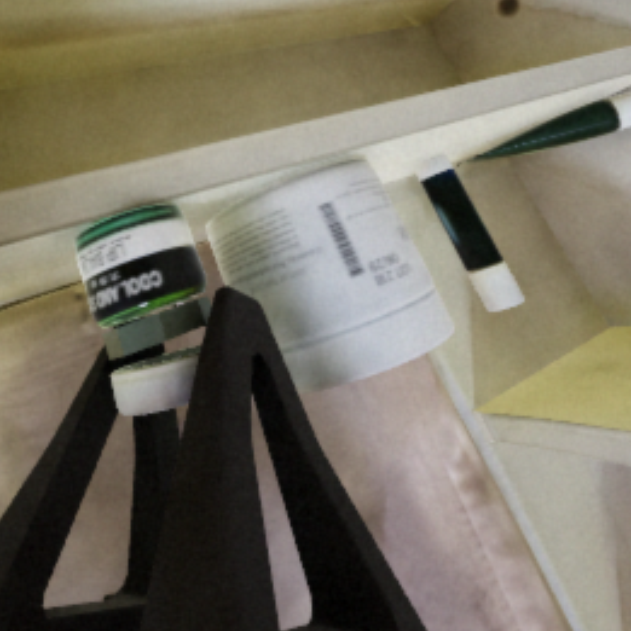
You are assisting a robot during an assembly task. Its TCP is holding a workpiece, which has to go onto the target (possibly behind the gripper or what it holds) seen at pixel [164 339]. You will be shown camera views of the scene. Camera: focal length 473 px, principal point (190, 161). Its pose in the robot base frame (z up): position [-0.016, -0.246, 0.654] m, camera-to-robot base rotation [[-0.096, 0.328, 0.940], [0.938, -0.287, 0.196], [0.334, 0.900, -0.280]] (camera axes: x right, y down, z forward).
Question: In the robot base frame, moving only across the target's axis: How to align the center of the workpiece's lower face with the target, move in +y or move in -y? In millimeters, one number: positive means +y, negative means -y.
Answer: -1.8
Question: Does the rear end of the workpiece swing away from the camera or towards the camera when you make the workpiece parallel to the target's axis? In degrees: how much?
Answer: Away, 1°
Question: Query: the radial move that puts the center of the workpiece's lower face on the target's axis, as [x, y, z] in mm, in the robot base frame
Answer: [0.0, -1.8, 0.0]
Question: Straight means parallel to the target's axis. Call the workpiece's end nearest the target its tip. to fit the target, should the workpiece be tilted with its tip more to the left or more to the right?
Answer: left
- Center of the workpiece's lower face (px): (176, 354)
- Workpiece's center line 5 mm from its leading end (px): (181, 375)
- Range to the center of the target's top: 12.4 cm
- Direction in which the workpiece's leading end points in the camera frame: [-0.25, -0.92, 0.31]
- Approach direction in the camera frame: [-0.33, -0.90, 0.28]
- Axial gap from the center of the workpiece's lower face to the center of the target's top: 4.3 mm
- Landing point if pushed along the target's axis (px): (171, 336)
